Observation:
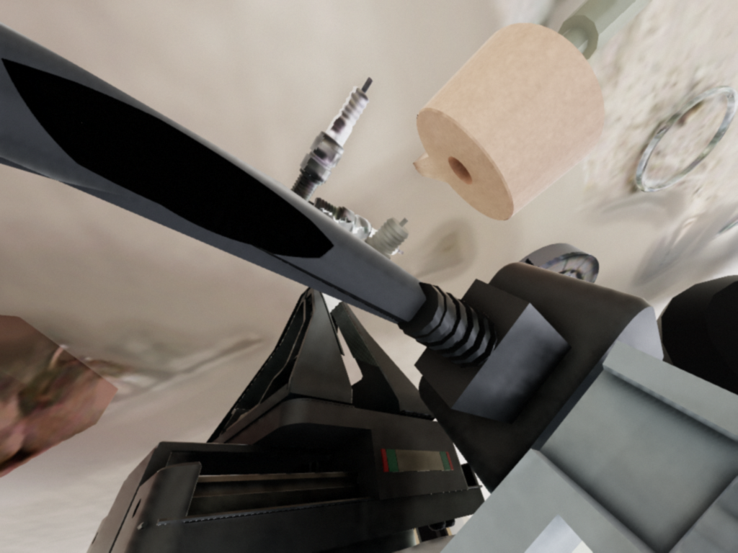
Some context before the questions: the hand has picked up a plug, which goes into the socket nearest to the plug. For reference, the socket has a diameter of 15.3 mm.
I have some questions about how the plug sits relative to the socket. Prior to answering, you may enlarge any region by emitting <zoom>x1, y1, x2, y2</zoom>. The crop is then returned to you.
<zoom>330, 120, 510, 300</zoom>
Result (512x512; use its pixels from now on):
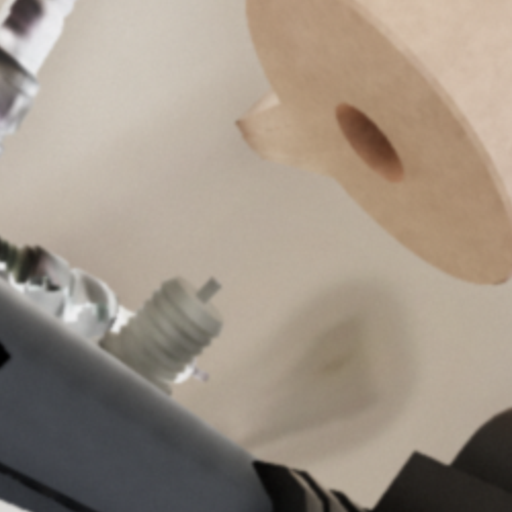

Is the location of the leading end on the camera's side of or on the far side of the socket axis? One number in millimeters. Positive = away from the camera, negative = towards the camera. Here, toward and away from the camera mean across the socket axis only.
-1.6

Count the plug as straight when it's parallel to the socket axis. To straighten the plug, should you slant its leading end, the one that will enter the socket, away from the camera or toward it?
away

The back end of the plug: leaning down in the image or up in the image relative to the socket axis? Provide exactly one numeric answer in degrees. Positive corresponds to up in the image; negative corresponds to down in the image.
-4

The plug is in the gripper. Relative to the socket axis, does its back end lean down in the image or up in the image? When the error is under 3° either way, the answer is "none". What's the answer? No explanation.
Down
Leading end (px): (218, 279)
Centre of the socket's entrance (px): (369, 144)
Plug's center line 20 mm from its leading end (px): (136, 365)
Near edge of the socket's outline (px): (382, 132)
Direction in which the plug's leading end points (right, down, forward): [0.65, -0.65, -0.40]
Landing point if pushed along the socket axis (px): (370, 140)
